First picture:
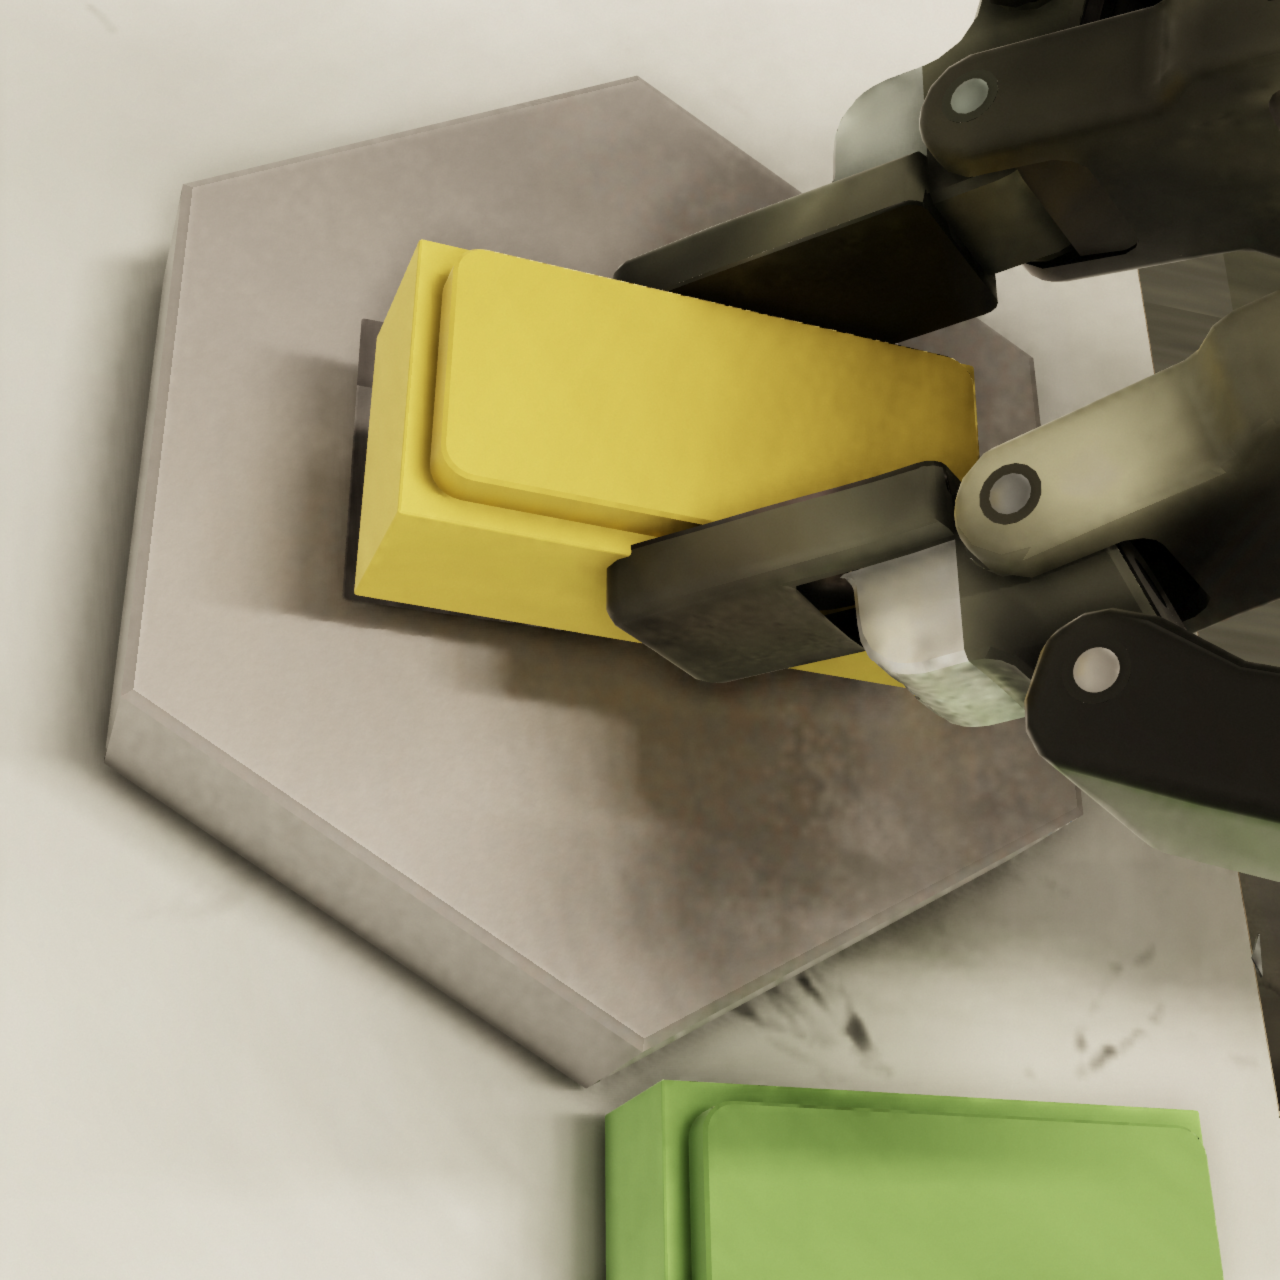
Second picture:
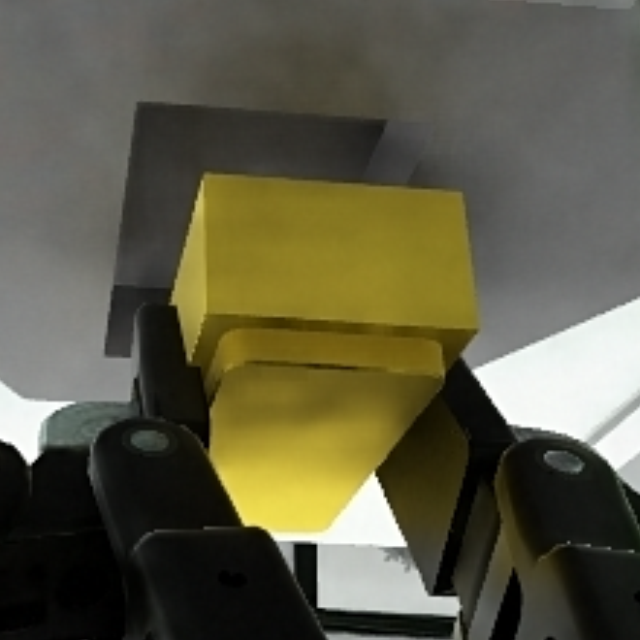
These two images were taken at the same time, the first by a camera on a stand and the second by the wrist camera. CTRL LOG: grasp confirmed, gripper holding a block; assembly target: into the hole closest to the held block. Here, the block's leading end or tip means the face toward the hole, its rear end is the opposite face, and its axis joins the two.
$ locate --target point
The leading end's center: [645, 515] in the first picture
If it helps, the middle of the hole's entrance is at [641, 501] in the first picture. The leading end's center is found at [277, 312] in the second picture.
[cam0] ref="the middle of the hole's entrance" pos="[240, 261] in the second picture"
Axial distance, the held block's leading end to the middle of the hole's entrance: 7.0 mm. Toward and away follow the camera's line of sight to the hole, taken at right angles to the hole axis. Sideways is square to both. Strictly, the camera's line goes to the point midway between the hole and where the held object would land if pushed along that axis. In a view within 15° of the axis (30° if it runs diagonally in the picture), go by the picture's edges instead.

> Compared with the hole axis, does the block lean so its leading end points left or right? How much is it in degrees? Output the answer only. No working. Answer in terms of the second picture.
Left, 1°
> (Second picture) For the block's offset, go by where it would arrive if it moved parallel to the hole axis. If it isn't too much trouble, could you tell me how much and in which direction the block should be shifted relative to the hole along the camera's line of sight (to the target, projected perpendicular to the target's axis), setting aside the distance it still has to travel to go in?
3.0 mm toward the camera
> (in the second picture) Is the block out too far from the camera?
Yes
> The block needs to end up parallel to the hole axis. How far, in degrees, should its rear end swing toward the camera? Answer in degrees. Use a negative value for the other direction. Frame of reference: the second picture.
-1
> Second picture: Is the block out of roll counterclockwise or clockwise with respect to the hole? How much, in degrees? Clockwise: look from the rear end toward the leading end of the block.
Clockwise, 1°
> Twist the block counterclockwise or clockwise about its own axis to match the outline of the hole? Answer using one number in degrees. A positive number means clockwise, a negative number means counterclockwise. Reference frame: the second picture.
-1
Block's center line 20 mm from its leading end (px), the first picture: [712, 429]
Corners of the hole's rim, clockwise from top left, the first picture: [361, 317], [895, 418], [914, 680], [342, 599]
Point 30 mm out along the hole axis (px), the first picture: [736, 367]
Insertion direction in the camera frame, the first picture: [-0.33, 0.40, 0.85]
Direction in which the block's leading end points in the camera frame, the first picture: [-0.35, 0.39, 0.86]
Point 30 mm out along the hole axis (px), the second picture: [241, 451]
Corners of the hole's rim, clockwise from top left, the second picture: [136, 100], [437, 123], [310, 369], [103, 356]
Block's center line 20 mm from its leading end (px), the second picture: [282, 437]
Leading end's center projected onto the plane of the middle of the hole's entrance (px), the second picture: [276, 270]
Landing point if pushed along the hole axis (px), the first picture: [625, 542]
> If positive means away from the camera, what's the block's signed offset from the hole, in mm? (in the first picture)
-6.0 mm
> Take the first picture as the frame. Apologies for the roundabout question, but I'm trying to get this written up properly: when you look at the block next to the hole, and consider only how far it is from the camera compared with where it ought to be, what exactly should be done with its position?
Move it farther from the camera
